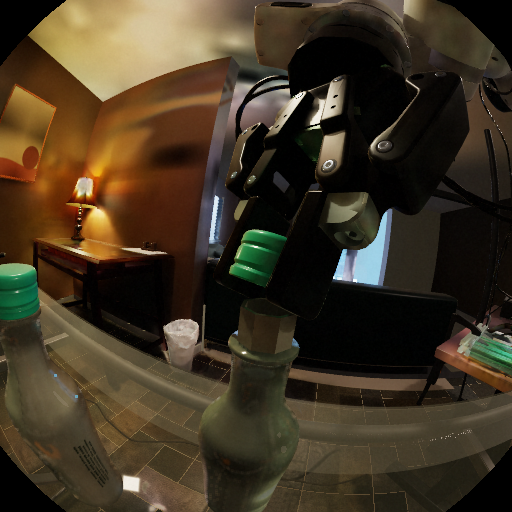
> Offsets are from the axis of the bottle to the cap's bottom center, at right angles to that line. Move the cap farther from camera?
No
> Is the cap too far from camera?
Yes
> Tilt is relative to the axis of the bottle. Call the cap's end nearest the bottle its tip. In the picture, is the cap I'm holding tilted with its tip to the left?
Yes
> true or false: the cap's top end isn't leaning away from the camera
false
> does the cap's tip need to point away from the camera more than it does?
yes
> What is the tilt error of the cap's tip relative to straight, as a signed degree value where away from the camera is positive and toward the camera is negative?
-14°
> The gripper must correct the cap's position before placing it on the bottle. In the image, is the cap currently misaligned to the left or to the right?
To the left
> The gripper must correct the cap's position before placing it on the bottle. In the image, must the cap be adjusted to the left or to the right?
To the right
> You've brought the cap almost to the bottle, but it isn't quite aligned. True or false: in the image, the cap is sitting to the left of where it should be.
True
